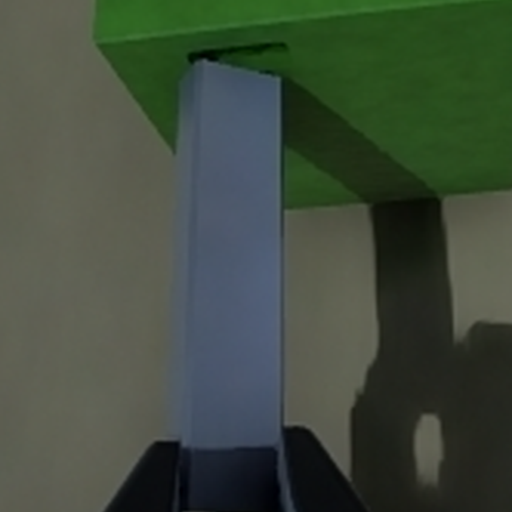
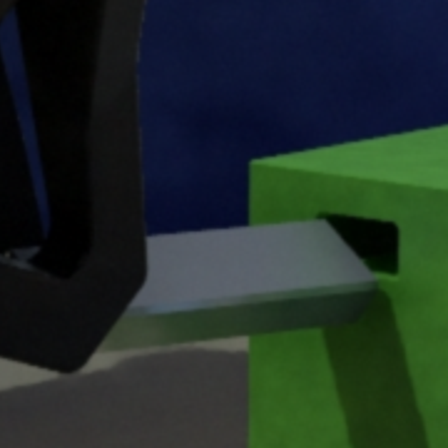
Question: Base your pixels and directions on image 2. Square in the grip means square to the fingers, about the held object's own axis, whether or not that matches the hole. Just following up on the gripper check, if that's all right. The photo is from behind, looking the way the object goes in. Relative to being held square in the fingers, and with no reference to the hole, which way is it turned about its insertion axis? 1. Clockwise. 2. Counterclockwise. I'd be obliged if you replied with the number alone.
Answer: 1
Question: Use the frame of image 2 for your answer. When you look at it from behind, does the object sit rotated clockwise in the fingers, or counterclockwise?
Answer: clockwise
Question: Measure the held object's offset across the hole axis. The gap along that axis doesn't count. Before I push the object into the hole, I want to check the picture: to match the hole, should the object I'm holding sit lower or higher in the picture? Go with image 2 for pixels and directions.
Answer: higher
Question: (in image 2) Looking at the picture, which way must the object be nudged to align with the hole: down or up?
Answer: Up
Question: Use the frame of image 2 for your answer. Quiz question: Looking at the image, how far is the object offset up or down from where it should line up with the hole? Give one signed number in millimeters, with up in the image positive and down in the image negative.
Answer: -2.2 mm
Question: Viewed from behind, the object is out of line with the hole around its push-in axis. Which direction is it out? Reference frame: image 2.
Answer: Clockwise
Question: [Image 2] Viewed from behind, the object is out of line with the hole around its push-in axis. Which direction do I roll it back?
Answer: Counterclockwise
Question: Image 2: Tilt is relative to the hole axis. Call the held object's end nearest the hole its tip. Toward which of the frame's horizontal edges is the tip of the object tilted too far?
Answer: Toward the bottom edge
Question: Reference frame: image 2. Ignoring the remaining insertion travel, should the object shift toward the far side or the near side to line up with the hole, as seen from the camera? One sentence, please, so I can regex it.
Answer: It should shift toward the near side.
